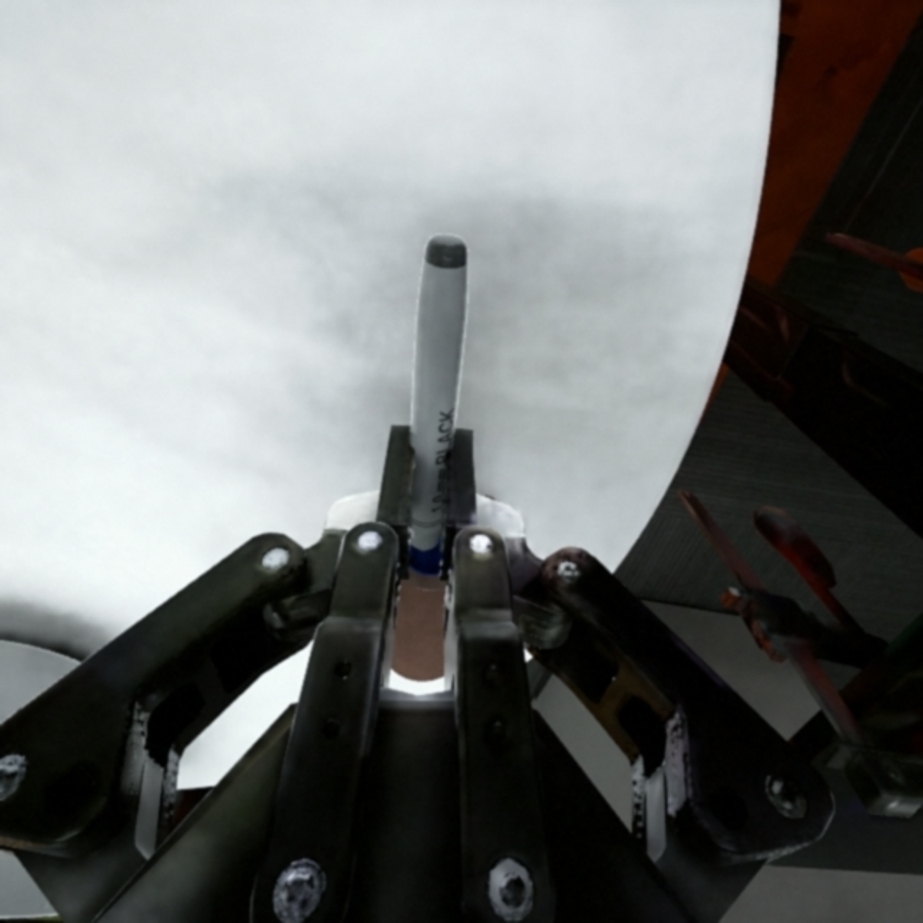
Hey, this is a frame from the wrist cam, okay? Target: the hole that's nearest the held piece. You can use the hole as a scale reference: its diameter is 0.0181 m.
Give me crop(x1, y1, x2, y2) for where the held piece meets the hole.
crop(300, 420, 510, 630)
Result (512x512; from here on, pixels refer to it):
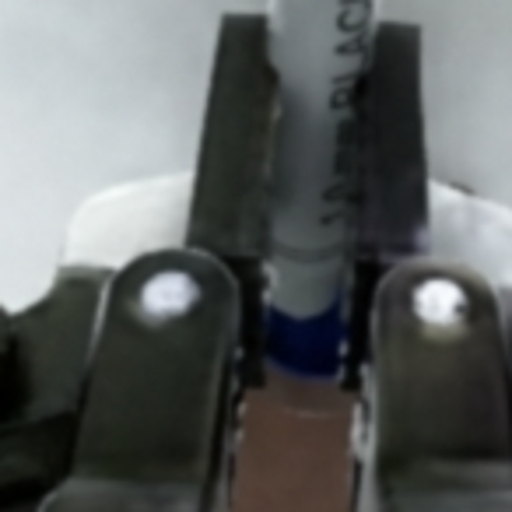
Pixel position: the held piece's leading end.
[299, 316]
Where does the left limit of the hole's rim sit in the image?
[255, 320]
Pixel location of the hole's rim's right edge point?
[386, 331]
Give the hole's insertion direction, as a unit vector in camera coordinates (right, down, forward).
[-0.11, 0.82, 0.56]
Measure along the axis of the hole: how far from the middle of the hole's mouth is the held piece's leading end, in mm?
1.9 mm
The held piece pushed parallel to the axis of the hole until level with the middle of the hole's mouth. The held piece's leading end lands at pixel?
[298, 325]
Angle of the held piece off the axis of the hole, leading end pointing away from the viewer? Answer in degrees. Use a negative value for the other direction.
+10.6
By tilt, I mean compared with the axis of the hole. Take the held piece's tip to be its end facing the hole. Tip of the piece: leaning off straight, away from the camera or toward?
Away
